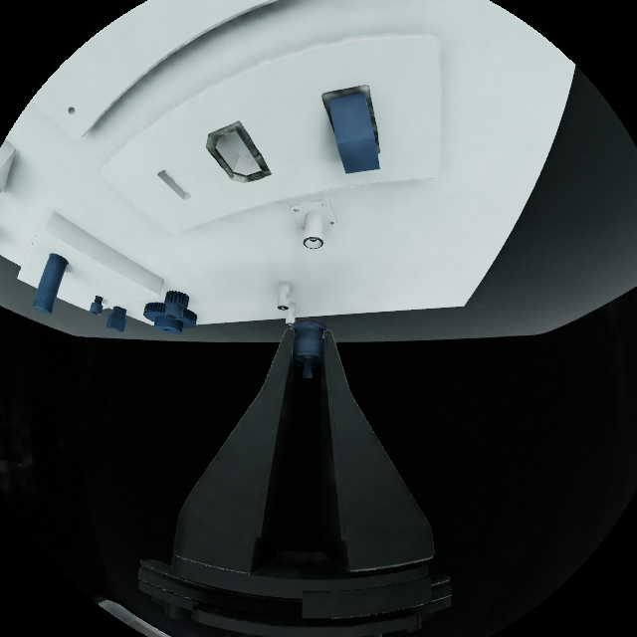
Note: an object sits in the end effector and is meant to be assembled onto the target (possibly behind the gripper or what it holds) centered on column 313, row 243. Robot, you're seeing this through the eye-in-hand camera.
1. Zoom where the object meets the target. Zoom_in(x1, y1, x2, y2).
zoom_in(230, 170, 440, 380)
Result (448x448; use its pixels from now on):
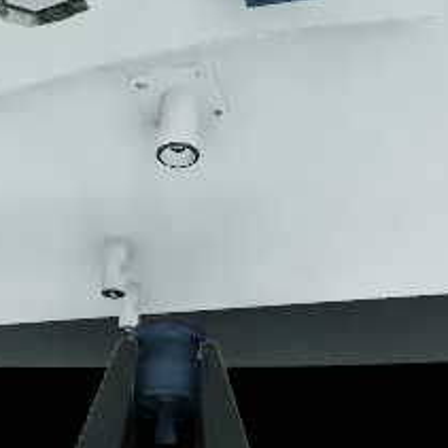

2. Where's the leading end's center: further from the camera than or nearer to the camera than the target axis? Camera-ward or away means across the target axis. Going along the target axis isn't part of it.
Further

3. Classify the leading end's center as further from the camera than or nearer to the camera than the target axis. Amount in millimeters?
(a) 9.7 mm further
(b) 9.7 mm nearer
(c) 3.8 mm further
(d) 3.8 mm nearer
a

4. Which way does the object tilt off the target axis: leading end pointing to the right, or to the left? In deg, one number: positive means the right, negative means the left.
0

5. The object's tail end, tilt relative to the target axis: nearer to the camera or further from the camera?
Nearer

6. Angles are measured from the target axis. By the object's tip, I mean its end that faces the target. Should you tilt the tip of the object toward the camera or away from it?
toward

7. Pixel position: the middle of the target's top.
[177, 157]

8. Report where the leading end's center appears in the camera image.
[169, 335]

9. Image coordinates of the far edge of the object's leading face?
[168, 353]

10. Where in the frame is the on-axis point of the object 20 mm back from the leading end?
[165, 436]

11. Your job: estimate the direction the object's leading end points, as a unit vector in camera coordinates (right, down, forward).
[0.01, -0.84, 0.55]

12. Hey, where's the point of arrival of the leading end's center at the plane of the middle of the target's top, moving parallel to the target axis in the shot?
[175, 183]
